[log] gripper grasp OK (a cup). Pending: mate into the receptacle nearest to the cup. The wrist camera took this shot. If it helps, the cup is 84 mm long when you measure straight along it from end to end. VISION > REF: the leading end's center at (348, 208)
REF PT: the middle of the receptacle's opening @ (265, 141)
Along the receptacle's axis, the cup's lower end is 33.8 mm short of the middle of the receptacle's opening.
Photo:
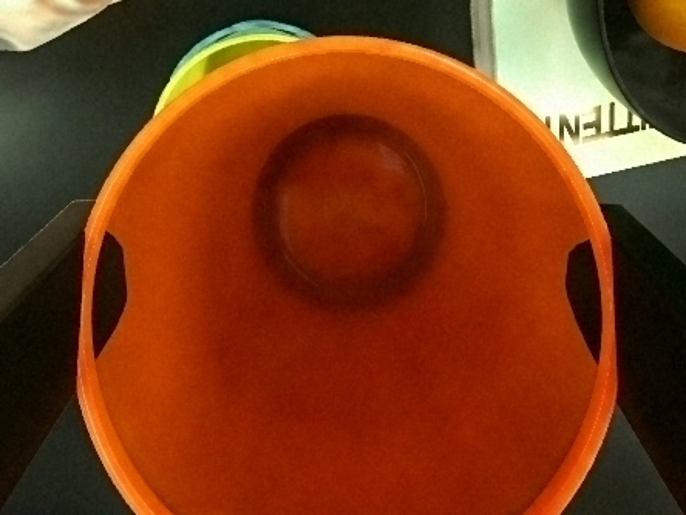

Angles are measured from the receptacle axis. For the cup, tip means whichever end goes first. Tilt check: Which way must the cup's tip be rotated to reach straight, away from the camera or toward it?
The tip must be rotated 22° toward the camera.

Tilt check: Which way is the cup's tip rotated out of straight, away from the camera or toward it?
The tip is rotated 22° away from the camera.

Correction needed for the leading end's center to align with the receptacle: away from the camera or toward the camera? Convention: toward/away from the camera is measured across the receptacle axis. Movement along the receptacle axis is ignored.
Toward

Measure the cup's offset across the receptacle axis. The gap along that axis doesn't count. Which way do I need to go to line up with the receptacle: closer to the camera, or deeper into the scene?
Closer to the camera.

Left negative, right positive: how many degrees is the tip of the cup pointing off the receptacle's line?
7°

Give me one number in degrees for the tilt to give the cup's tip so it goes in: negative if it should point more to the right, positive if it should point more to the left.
+7°

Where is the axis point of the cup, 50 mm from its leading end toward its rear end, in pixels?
(346, 249)

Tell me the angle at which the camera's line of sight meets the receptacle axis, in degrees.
22°

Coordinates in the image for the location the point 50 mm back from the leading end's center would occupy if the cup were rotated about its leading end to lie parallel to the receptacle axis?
(393, 327)

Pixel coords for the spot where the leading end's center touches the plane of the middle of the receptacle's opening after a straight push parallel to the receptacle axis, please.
(330, 162)
